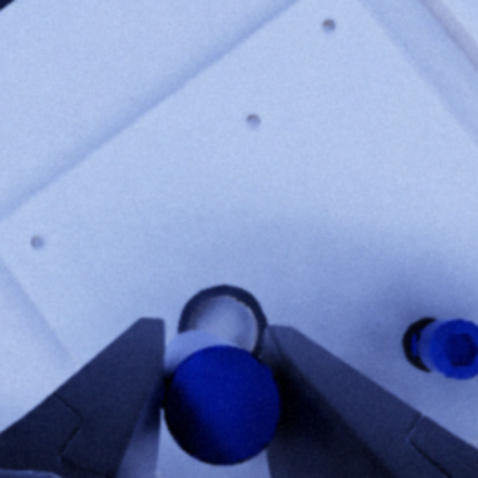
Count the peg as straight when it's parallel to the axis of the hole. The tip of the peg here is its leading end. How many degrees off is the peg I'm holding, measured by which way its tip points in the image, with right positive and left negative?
-3°
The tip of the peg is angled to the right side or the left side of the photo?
It is angled to the left side.
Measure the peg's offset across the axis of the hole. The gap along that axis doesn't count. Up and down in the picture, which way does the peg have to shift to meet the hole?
Up
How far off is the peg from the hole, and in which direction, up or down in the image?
7.2 mm down
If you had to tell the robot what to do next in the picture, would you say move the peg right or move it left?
I'd say move it right.
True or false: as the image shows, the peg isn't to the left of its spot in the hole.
False
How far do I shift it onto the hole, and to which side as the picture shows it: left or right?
6.6 mm to the right
